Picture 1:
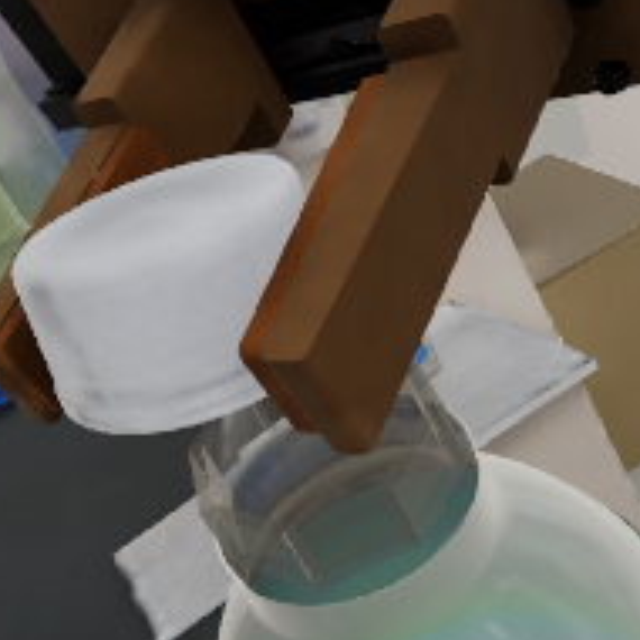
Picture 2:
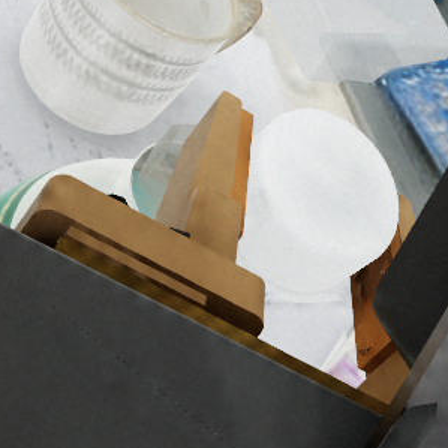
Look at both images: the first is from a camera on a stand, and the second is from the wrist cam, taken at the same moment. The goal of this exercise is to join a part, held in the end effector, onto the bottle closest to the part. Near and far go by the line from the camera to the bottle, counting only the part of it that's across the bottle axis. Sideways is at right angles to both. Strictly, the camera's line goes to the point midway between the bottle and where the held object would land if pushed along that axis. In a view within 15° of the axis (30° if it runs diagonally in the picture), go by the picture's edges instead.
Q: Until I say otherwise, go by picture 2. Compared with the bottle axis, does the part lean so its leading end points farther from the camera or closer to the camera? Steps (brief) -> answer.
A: If it were straight, the part would be seen about 51° from end-on
It's seen about 40° from end-on
Its rear end leans 51 - 40 = 11° closer to the camera, so its leading end points farther from the camera
Answer: farther
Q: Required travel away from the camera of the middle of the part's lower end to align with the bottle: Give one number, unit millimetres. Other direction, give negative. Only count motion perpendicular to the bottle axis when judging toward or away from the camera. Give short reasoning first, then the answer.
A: Picture 2: leading end at (285, 217), bottle at (216, 174)
Picture 1: leading end at (200, 350), bottle at (306, 427)
Let g be the gap along the axis, d the offset away from picture 2's camera, and s the offset downward in picture 2
s ≈ 14.5 mm
In picture 2 it looks 3.4 mm out along the axis: 0.76 g + 0.64 d - 0.04 s = 3.4
In picture 1 it looks -5.7 mm across the axis (right is positive): -0.93 d - 0.36 s = -5.7
Solving: g = 4.8 mm, d = 0.5 mm
Answer: -0.5
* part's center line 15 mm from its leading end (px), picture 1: (151, 218)
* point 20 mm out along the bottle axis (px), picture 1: (210, 256)
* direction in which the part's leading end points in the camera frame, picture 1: [0.33, 0.86, 0.39]
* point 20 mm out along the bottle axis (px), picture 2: (278, 111)
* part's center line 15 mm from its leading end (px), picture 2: (331, 183)
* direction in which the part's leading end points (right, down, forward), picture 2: [-0.54, 0.53, 0.65]
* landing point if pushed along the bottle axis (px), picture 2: (270, 230)
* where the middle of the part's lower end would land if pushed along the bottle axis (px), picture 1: (220, 384)
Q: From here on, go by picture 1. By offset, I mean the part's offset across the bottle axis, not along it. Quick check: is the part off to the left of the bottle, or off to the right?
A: It's off to the left.
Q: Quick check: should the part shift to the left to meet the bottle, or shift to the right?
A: It should shift to the right.
